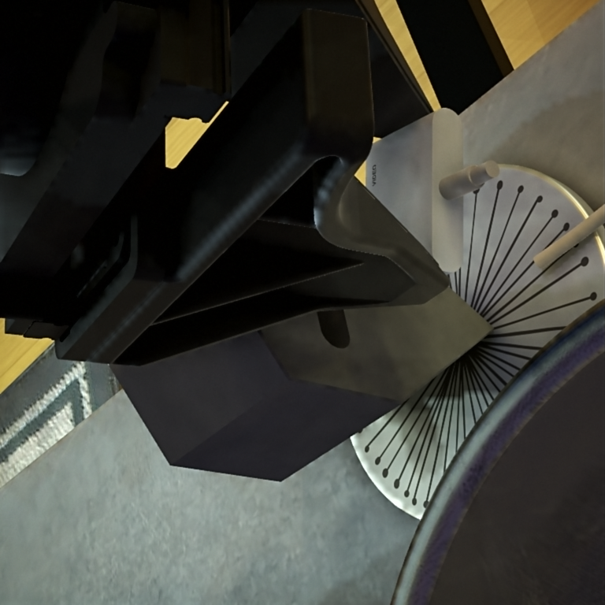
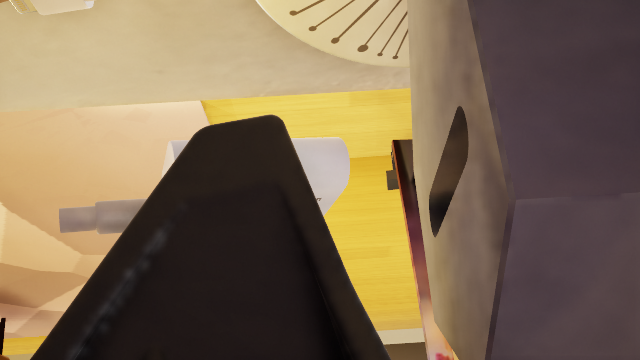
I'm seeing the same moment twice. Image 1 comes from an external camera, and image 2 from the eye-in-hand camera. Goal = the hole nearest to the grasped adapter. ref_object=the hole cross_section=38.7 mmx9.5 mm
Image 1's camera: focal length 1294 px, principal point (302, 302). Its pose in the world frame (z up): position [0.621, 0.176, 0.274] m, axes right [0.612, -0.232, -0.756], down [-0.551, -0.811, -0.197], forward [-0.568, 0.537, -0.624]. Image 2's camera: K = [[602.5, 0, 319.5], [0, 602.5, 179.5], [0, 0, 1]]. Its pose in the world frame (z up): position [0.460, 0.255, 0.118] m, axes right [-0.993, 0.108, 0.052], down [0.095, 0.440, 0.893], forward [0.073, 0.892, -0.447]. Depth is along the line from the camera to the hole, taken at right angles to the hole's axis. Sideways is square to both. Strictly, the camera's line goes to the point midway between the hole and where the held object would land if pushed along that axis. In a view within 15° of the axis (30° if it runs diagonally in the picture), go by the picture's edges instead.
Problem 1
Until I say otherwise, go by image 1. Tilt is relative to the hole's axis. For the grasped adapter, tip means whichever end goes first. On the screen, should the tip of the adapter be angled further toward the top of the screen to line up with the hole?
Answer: No
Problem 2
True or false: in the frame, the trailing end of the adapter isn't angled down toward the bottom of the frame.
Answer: False
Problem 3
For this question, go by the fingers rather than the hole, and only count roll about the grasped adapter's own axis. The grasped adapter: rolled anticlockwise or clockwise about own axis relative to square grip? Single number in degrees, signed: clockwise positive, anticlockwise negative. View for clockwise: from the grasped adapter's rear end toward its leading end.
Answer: +0.1
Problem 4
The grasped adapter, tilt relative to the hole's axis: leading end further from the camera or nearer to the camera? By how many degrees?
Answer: further, 19.8 deg
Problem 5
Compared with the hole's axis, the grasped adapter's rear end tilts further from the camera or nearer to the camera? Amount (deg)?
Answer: nearer, 19.8 deg
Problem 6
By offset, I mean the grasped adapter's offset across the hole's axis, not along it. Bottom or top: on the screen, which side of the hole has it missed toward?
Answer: top
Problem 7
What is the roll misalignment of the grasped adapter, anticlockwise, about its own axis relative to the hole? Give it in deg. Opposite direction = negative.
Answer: -0.4
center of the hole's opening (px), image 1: (323, 279)
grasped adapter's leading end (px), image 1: (379, 218)
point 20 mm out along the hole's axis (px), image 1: (377, 238)
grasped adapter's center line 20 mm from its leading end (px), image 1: (431, 196)
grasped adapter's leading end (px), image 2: (311, 204)
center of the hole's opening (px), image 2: (445, 180)
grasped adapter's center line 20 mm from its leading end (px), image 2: (198, 211)
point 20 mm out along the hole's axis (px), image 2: (331, 186)
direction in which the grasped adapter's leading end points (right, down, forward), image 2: [0.93, -0.04, 0.37]
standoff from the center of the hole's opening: 23.6 mm
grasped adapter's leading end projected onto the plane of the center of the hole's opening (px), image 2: (444, 196)
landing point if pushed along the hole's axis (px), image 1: (315, 268)
